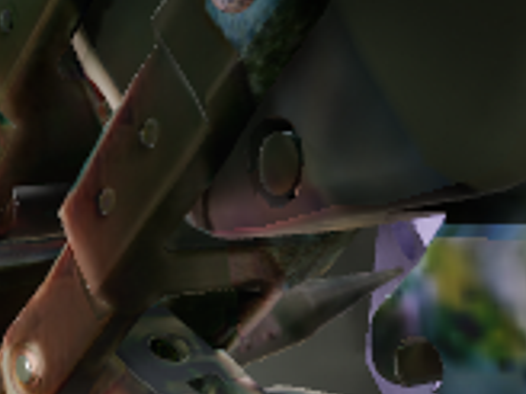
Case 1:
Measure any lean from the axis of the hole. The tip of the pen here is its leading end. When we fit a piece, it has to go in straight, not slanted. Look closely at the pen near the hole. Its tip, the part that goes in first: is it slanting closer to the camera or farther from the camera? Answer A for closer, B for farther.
B
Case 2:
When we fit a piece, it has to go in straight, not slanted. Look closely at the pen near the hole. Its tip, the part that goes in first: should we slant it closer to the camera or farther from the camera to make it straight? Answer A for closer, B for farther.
A
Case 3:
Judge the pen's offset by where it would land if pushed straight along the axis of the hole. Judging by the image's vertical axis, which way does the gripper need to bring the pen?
Up
